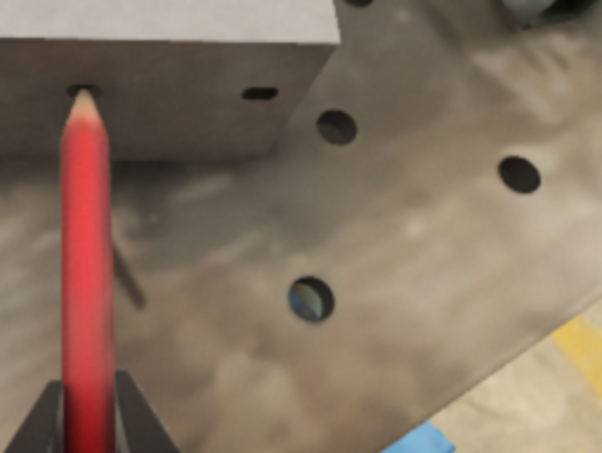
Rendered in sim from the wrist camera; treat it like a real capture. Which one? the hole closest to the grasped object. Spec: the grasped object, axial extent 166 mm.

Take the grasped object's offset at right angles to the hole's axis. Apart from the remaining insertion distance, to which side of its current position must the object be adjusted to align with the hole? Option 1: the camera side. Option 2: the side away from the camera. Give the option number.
2
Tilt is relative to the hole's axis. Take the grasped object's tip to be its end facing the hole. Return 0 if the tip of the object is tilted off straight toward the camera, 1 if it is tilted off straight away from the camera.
0
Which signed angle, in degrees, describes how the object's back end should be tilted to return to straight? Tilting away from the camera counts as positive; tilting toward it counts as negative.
-2°
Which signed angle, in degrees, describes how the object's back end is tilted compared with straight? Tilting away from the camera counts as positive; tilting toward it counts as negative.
+2°
